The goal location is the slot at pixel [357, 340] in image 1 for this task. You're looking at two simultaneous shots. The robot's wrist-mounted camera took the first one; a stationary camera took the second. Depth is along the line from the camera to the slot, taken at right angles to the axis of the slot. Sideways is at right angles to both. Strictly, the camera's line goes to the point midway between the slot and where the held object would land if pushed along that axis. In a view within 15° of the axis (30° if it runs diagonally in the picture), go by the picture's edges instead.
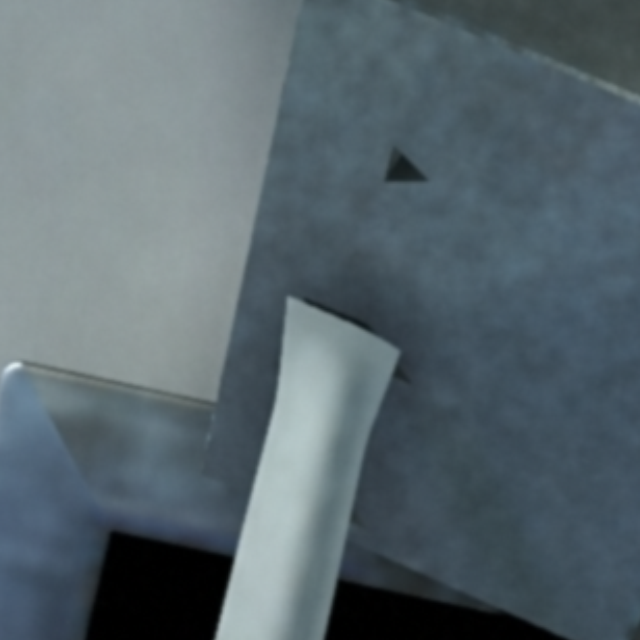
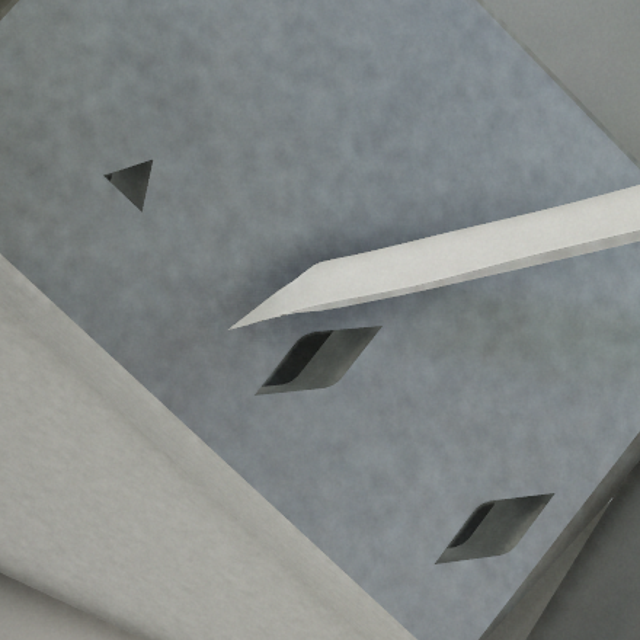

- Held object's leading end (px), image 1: (345, 322)
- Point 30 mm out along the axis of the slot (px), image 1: (236, 544)
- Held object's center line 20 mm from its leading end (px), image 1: (308, 482)
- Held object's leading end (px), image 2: (276, 295)
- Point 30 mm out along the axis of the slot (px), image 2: (449, 368)
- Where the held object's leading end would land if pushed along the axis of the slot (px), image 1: (372, 277)
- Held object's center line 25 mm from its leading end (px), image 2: (431, 259)
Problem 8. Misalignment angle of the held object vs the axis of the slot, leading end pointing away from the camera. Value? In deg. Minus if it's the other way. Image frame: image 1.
-1
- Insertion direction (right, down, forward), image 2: [-0.51, 0.04, 0.86]
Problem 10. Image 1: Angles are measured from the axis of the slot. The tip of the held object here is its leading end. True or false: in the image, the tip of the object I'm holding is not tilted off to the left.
False
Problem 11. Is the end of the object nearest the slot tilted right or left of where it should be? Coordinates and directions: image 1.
left
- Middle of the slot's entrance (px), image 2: (319, 360)
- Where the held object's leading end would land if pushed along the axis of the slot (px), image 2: (248, 294)
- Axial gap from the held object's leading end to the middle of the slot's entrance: 7 mm
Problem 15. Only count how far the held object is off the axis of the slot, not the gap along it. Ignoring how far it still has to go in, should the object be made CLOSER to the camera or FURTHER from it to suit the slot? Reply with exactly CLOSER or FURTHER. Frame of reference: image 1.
FURTHER
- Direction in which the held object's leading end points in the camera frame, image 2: [-0.66, 0.16, 0.73]
